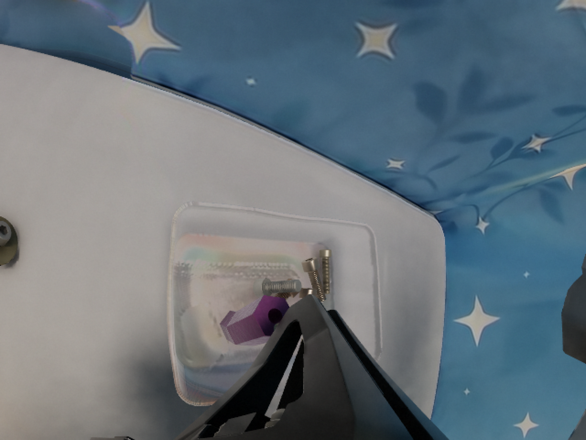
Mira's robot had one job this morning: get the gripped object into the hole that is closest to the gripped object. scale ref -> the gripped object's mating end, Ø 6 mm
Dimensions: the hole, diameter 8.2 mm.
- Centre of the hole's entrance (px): (275, 316)
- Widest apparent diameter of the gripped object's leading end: 12 px
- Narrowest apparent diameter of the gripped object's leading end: 10 px
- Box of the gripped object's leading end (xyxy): [272, 323, 282, 335]
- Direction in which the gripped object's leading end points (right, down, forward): [-0.65, 0.46, 0.61]
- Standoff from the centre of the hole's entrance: 0.26 cm
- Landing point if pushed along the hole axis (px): (275, 330)
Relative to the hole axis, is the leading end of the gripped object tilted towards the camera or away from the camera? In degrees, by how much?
Hard to tell from this view: somewhere between 40.0° towards and 2.0° towards. A closer look or another angle would help.
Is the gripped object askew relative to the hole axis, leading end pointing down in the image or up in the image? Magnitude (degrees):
Can't tell exactly from this view: probably between 29.0° up and 9.0° down. I'd look again from closer, or from another side.
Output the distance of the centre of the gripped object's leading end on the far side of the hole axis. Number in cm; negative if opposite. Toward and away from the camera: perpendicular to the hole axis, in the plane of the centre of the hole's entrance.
-0.32
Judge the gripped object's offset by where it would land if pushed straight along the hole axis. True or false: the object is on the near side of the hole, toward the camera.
True
